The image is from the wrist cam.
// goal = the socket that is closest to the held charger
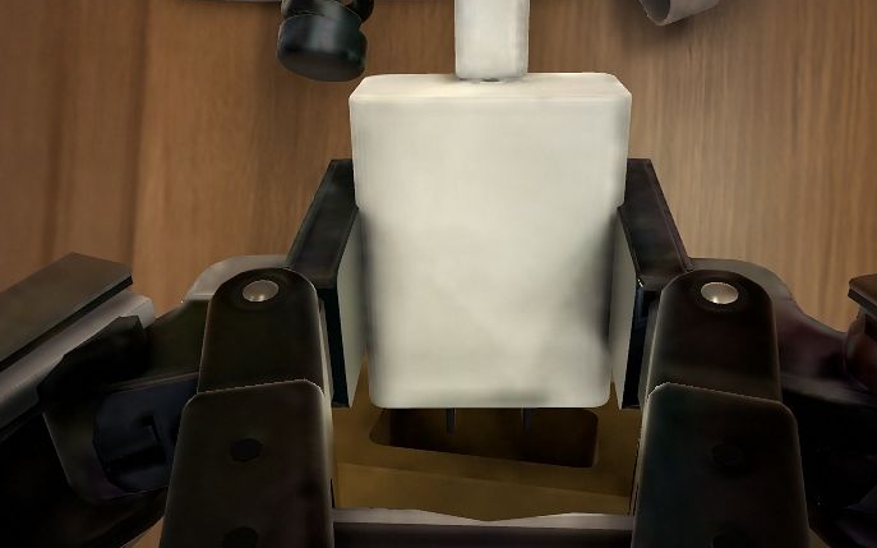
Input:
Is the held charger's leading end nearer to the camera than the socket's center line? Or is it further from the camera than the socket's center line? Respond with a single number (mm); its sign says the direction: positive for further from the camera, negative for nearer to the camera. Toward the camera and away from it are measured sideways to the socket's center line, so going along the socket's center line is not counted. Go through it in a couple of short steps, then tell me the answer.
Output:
Leading end at (488, 423), socket at (487, 426)
Gap along the axis ≈ 4.7 mm
Pushed straight in, it lands at (487, 447)
Its miss has a component of 21.7 px nearer to the camera
Scale that way ≈ 2.76 px/mm
Offset = 21.7 / 2.76 = 7.9 mm
Answer: -7.9

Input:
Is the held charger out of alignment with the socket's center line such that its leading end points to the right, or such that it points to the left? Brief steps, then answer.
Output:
Leading end at (488, 423)
50 mm back along its center line: (488, 127)
If it were straight, that would be at (507, 122)
The difference has a component of 18.3 px to the left
At about 6.85 px/mm, that's 18.3 / 6.85 = 2.7 mm
Its tail end leans asin(2.7 / 50) = 3° that way, so its leading end points to the right
Answer: Right

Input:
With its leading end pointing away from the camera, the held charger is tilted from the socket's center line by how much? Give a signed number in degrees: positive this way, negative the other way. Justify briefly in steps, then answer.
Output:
If it were straight, the held charger would be seen about 63° from end-on
It's seen about 57° from end-on
Its tail end leans 63 - 57 = 6° nearer to the camera, so its leading end points further from the camera
Answer: 6

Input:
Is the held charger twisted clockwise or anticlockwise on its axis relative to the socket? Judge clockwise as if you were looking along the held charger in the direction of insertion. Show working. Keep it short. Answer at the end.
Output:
Across its leading end, its midline runs from (447, 423) to (530, 423)
Matched to the socket, that would run from (447, 420) to (530, 426)
So it's rolled about 8° anticlockwise
Answer: Anticlockwise

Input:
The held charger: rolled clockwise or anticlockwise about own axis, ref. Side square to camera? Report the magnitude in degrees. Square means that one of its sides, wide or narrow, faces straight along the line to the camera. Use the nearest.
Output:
Anticlockwise, 1°

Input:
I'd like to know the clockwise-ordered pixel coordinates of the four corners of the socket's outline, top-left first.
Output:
(393, 388), (597, 410), (599, 470), (364, 443)

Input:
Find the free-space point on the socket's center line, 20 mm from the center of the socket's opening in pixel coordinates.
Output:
(494, 321)

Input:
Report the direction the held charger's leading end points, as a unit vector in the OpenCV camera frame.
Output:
[0.01, 0.91, 0.41]

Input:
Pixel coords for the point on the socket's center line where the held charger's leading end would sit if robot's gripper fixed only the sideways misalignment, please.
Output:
(489, 402)
